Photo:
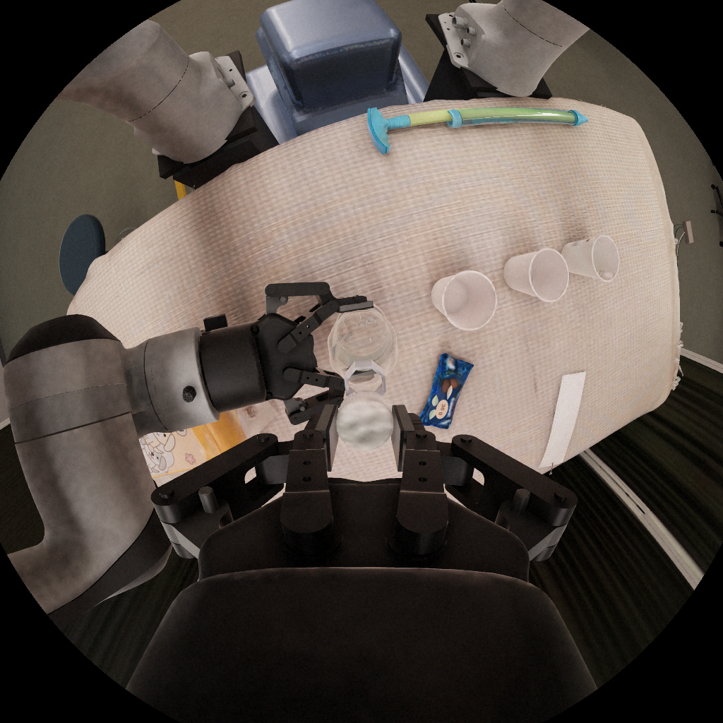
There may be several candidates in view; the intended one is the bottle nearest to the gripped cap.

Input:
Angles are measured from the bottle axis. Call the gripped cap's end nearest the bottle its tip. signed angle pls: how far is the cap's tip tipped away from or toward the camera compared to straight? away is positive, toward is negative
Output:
+7°
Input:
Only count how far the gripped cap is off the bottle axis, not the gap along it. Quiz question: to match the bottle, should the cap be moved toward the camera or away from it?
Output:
Toward it
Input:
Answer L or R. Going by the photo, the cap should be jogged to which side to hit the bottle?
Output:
R
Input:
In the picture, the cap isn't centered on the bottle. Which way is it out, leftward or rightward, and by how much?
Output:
Leftward, 0.9 mm
